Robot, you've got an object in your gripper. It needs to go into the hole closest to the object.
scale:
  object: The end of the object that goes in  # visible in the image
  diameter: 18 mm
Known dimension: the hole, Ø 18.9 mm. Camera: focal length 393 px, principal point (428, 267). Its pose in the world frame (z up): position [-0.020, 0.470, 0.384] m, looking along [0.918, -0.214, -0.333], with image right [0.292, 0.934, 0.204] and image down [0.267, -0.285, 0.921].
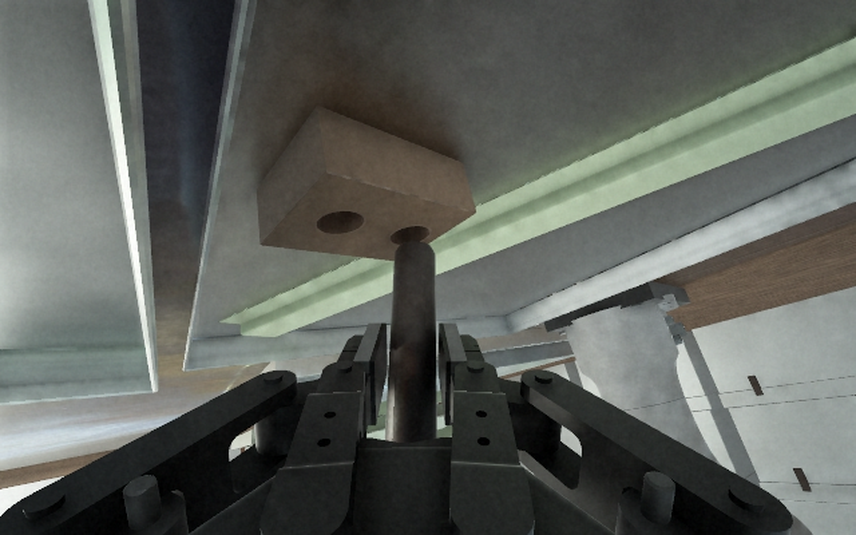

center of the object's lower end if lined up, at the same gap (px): (414, 256)
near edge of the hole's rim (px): (408, 227)
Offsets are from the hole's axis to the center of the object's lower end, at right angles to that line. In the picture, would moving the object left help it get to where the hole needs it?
Yes
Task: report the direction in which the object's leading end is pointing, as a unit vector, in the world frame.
[0.12, 0.18, -0.98]
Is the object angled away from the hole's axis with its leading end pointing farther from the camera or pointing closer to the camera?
farther
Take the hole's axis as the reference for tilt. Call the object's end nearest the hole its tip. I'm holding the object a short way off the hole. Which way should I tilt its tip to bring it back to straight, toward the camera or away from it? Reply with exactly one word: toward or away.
toward
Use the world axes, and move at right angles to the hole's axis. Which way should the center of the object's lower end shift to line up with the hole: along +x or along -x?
+x
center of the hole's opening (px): (410, 235)
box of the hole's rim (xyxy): [390, 226, 429, 244]
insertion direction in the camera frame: [-0.20, -0.92, 0.33]
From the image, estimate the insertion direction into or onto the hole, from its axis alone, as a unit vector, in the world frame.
[0.00, 0.00, -1.00]
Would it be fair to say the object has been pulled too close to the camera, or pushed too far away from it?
pulled
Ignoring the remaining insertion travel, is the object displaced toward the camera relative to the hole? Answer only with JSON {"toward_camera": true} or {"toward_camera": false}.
{"toward_camera": true}
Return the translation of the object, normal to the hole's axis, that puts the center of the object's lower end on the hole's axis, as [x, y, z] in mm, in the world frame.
[8.4, -3.2, 0.0]
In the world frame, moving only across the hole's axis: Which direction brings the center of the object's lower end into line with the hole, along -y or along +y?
-y
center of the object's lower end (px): (415, 248)
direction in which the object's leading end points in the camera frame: [0.01, -0.92, 0.40]
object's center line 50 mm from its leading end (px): (412, 364)
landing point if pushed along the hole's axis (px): (410, 227)
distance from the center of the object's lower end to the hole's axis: 0.9 cm
